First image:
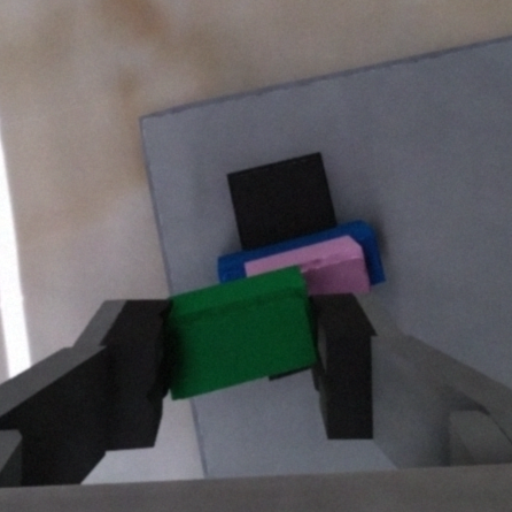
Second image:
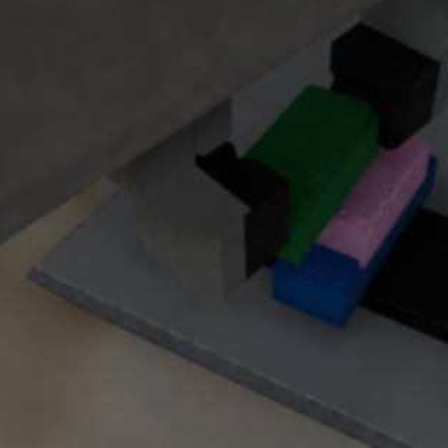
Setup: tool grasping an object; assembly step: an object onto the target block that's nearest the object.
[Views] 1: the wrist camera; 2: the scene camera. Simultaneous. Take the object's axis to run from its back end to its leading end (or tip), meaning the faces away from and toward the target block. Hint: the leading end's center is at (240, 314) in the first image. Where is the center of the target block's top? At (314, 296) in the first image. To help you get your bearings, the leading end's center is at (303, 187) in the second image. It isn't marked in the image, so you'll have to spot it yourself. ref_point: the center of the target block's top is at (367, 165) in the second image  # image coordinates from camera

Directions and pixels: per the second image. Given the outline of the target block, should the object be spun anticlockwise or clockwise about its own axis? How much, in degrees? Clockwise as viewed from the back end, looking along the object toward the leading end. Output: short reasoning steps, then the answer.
Across its leading end, its midline runs from (265, 173) to (342, 202)
Matched to the target block, that would run from (265, 173) to (342, 203)
So it's rolled about 1° anticlockwise
Answer: 1 deg clockwise
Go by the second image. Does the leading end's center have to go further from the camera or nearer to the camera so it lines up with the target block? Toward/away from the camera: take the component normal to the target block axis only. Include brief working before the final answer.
The second image: leading end at (303, 187), target block at (367, 165)
The first image: leading end at (240, 314), target block at (314, 296)
Let g be the gap along the axis, d the offset away from the second image's camera, and s the offset to the right in the second image
s ≈ -11.9 mm
In the second image it looks -5.3 mm out along the axis: 0.77 g + 0.64 d + 0.03 s = -5.3
In the first image it looks -17.3 mm across the axis (right is positive): 0.99 d + 0.16 s = -17.3
Solving: g = 6.5 mm, d = -15.6 mm
Answer: Further
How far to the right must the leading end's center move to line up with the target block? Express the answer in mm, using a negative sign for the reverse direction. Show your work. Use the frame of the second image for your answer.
Leading end at (303, 187), target block at (367, 165)
Gap along the axis ≈ 6.6 mm
Pushed straight on, it lands at (302, 214)
Its miss has a component of 61.1 px to the left
Scale that way ≈ 5.14 px/mm
Offset = 61.1 / 5.14 = 11.9 mm
Answer: 11.9
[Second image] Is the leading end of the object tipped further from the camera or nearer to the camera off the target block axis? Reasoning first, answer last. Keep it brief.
Leading end at (303, 187)
10 mm back along its center line: (303, 146)
If it were straight, that would be at (304, 144)
The difference has a component of 2.0 px nearer to the camera
At about 3.64 px/mm, that's 2.0 / 3.64 = 0.5 mm
Its back end leans asin(0.5 / 10) = 3° that way, so its leading end points further from the camera
Answer: Further
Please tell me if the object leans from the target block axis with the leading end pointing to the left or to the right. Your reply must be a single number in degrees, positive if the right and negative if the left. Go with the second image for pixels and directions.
2
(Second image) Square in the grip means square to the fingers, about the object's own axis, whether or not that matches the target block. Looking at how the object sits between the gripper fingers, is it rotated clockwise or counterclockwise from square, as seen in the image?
Counterclockwise
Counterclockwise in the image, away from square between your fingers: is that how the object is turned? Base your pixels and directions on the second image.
Yes
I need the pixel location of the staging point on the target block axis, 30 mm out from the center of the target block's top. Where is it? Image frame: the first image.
(359, 383)
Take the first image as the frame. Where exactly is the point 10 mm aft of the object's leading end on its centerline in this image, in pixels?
(240, 342)
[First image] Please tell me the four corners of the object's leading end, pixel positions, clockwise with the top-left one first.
(166, 297), (298, 263), (313, 332), (180, 367)
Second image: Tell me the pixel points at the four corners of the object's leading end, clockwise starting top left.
(307, 124), (380, 149), (298, 265), (215, 231)
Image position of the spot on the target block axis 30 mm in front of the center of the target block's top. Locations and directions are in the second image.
(380, 36)
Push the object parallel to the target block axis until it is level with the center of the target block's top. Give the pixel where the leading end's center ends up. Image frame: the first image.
(238, 300)
